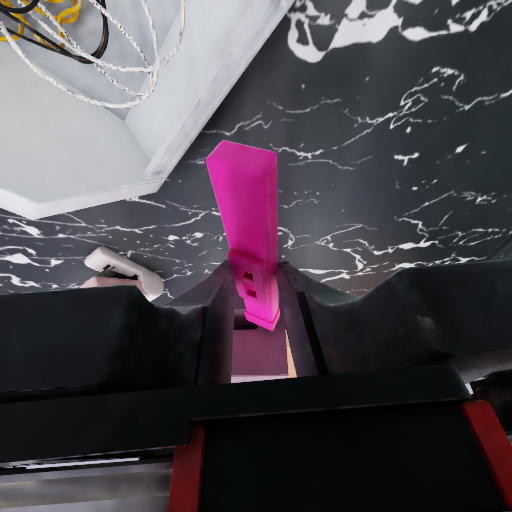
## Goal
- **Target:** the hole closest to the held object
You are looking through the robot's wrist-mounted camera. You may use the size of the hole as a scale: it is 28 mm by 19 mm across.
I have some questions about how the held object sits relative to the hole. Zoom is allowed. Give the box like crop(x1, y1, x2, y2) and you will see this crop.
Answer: crop(200, 230, 330, 360)
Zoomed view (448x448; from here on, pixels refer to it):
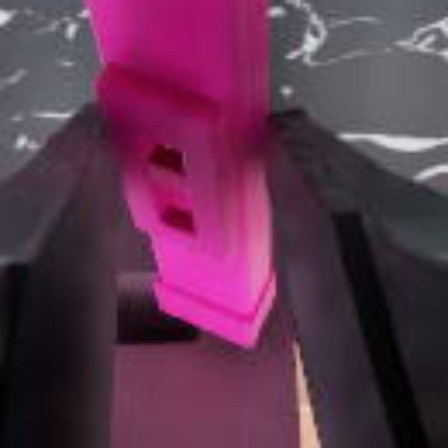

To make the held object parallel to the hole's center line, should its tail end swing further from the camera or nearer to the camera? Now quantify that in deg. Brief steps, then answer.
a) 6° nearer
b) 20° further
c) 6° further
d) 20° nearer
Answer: Leading end at (217, 301)
50 mm back along its center line: (204, 210)
If it were straight, that would be at (197, 186)
The difference has a component of 24.0 px nearer to the camera
At about 4.43 px/mm, that's 24.0 / 4.43 = 5.4 mm
Its tail end leans asin(5.4 / 50) = 6° that way, so its leading end points further from the camera
Answer: c

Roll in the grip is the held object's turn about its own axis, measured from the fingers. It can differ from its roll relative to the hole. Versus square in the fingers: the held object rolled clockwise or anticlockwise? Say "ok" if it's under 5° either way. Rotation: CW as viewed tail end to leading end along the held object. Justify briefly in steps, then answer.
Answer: Across its leading end, its midline runs from (171, 282) to (264, 322)
Square in the fingers, that would run from (166, 306) to (267, 297)
So it's rolled about 29° clockwise
Answer: clockwise

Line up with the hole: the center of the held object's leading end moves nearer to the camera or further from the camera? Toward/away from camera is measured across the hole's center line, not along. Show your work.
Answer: Leading end at (217, 301), hole at (142, 307)
Gap along the axis ≈ 7.7 mm
Pushed straight in, it lands at (219, 316)
Its miss has a component of 28.2 px nearer to the camera
Scale that way ≈ 3.77 px/mm
Offset = 28.2 / 3.77 = 7.5 mm
Answer: further

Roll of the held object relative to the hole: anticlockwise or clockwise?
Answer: clockwise

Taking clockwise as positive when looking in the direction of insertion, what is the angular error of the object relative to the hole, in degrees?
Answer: 25°
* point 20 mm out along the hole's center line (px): (130, 269)
